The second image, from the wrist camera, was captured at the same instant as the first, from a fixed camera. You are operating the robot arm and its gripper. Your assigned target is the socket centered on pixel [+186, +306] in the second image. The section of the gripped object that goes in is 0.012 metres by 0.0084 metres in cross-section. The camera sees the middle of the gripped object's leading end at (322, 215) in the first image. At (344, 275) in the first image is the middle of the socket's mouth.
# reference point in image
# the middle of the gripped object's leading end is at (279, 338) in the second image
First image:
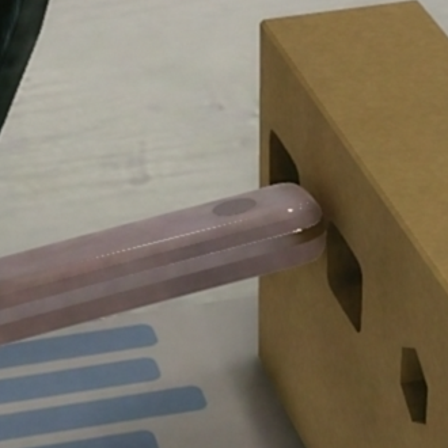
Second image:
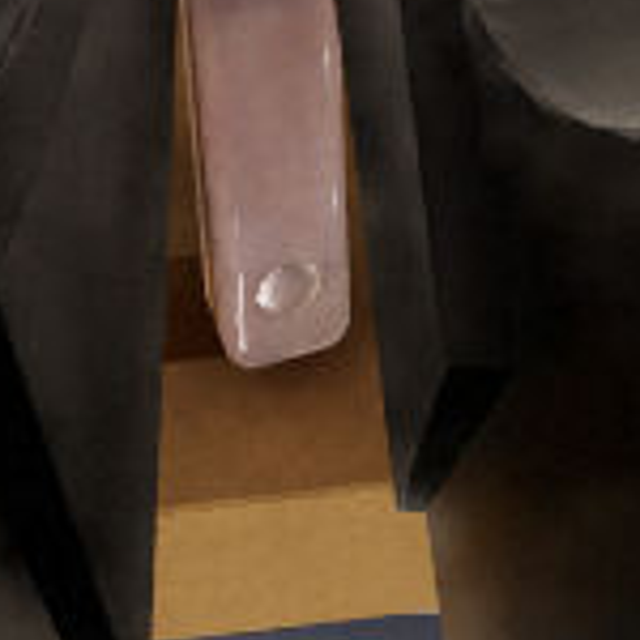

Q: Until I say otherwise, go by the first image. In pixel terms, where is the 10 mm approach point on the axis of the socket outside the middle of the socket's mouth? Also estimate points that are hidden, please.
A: (269, 287)

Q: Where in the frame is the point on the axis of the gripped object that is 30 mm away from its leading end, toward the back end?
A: (99, 274)

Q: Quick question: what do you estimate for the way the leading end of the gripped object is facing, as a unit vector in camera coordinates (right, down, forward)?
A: [0.96, -0.26, 0.09]

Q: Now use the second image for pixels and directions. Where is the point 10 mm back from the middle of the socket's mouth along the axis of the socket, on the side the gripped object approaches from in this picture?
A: (176, 243)

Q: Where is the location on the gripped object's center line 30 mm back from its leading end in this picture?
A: (263, 90)

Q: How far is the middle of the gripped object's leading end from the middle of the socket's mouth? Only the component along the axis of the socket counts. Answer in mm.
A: 0.3 mm

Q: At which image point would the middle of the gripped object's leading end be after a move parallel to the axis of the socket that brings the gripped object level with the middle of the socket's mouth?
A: (279, 340)

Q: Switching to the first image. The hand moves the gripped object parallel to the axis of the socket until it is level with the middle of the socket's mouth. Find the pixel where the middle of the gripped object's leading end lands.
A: (324, 215)

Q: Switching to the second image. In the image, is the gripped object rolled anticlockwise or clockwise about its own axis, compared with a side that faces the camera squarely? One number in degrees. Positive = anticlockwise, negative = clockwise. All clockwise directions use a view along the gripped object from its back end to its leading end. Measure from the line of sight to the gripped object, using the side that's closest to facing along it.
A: 15

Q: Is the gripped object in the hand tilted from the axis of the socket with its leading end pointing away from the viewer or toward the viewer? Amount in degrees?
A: toward, 8 degrees

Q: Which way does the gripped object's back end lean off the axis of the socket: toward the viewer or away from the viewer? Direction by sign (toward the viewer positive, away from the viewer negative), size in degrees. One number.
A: -8

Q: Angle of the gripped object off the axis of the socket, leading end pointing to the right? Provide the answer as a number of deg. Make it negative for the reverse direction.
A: -2

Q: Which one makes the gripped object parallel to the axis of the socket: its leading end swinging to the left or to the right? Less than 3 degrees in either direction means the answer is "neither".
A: neither

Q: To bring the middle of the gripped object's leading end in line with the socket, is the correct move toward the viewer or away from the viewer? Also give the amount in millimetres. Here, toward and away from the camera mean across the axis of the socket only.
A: away, 4.6 mm

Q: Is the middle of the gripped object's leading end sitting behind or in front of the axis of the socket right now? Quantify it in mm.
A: in front, 4.6 mm

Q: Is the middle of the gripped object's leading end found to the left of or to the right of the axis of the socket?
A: right

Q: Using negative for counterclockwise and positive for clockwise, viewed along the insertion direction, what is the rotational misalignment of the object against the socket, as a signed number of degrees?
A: -13°

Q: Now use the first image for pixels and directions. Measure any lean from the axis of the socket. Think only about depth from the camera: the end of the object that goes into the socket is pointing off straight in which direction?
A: Toward the camera

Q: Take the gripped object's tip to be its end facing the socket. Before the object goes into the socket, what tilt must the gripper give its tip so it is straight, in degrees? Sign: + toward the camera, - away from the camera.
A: -6°
